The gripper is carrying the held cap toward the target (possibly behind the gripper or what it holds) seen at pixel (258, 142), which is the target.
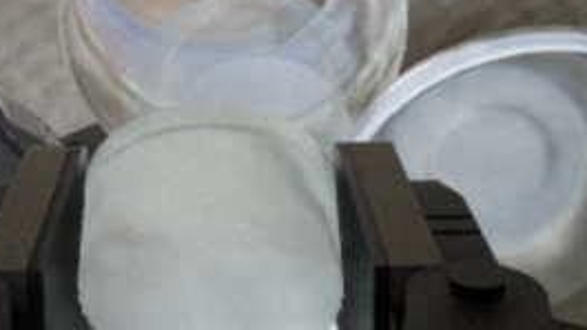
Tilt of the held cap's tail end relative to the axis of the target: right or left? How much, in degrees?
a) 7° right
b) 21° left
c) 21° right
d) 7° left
d
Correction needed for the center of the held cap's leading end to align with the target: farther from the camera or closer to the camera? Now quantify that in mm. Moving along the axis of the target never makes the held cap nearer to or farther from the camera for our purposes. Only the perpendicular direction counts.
farther, 1.7 mm
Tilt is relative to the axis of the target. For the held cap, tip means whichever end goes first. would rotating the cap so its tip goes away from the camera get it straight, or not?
yes
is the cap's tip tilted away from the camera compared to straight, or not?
no
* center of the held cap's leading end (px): [210, 190]
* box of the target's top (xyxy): [163, 55, 352, 225]
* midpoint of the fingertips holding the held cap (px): [211, 241]
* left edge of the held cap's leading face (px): [85, 198]
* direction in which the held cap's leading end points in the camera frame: [0.01, -0.63, 0.78]
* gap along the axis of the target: 13.1 mm
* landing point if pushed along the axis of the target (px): [204, 138]
